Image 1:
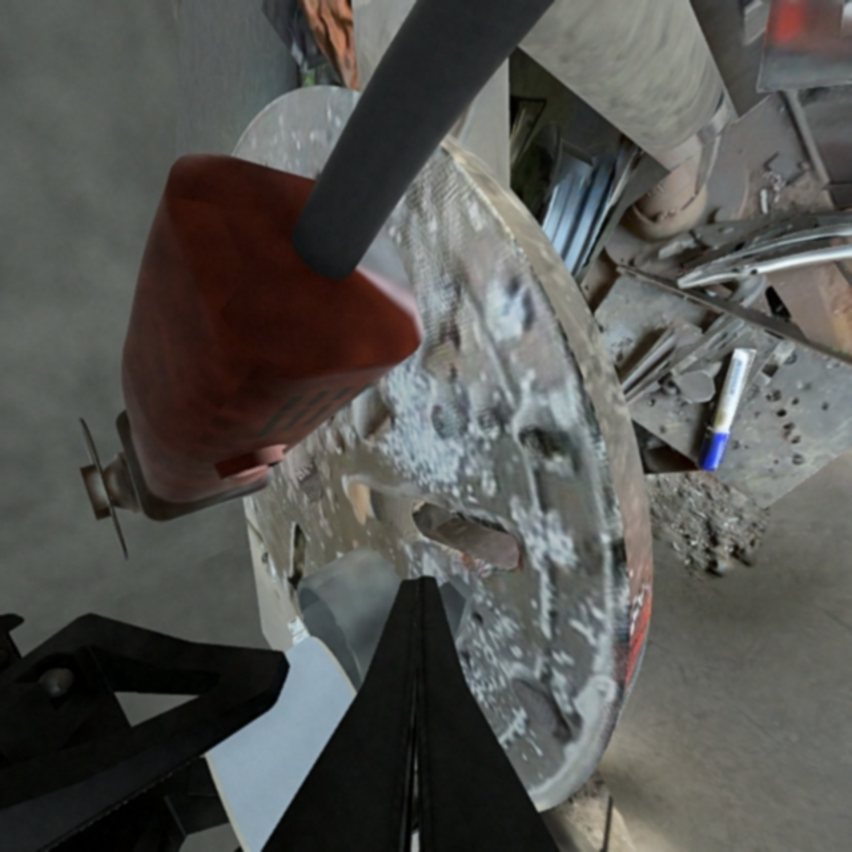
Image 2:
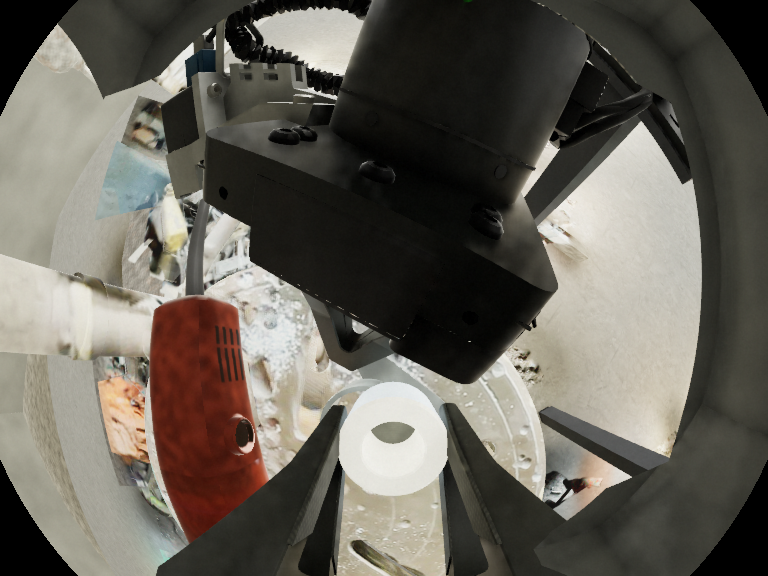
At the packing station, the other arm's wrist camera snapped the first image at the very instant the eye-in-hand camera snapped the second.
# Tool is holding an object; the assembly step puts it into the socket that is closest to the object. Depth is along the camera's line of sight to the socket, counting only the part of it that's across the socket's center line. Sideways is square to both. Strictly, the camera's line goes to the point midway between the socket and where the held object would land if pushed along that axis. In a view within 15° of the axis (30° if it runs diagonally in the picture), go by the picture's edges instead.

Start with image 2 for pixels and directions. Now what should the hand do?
Tilt the object's back end 3° to the left, pivoting on its leading end. Shift the object 9.9 mm to the left and 8.4 mm further from the camera. Then slide it straight in.
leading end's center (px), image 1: (340, 685)
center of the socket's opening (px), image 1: (326, 640)
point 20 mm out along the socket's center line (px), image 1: (260, 688)
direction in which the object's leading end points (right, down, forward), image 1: [0.70, -0.32, 0.64]
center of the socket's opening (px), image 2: (364, 430)
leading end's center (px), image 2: (392, 421)
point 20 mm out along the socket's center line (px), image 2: (355, 447)
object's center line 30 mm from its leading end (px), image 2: (393, 448)
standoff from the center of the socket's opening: 1.6 mm
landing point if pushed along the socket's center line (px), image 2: (393, 420)
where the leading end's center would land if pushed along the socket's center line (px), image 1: (344, 681)
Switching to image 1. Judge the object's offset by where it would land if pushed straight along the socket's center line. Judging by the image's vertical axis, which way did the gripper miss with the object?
Down
